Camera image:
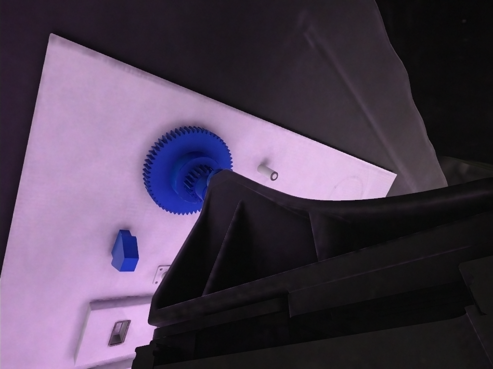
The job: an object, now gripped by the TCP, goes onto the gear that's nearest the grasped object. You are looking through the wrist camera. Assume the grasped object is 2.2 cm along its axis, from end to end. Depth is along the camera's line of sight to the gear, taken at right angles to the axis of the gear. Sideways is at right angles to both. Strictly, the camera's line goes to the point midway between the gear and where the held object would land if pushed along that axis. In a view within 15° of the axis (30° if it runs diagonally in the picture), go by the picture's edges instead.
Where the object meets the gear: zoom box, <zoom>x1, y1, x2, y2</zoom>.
<zoom>170, 130, 270, 230</zoom>
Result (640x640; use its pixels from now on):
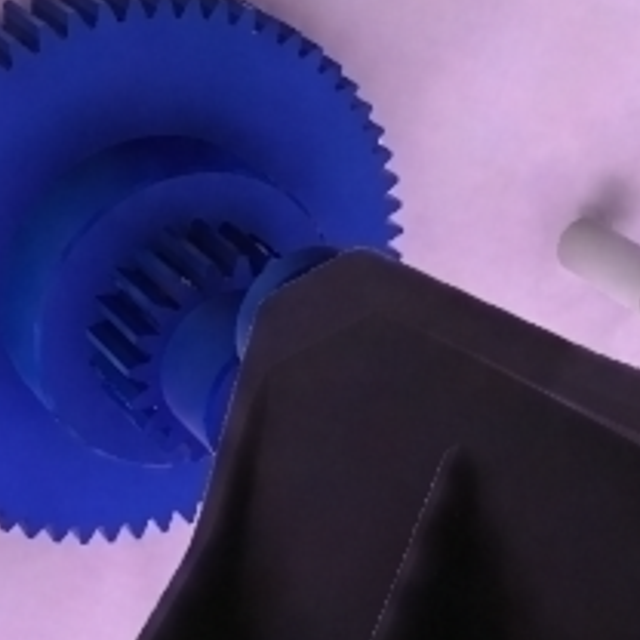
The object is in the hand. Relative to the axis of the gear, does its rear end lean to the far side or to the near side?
near side
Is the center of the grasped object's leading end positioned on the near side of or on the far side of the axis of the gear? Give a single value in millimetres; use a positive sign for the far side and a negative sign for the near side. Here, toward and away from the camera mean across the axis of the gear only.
-6
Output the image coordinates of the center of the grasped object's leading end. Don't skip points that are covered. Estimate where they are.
x=308, y=320
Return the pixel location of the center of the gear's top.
x=281, y=405
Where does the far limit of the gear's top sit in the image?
x=330, y=445
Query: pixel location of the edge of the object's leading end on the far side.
x=357, y=364
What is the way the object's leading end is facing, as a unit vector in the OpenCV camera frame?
[-0.51, -0.35, 0.78]
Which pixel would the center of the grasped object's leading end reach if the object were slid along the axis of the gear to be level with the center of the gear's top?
x=295, y=310
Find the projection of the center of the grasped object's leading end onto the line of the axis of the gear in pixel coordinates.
x=294, y=416
